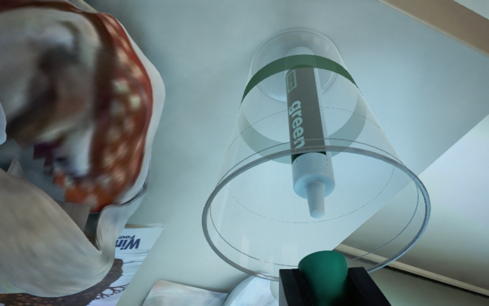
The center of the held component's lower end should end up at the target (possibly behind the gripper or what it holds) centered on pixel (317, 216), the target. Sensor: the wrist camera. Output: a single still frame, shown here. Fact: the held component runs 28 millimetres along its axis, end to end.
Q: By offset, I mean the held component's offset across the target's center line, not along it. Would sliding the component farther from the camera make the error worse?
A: No
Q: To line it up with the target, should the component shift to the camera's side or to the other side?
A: the other side
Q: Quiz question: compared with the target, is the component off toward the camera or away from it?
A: Toward it
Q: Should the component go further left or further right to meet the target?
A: right
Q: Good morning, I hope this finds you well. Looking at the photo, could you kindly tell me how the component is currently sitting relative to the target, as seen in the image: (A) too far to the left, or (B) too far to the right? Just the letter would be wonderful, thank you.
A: A
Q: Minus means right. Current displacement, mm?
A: 0.7 mm
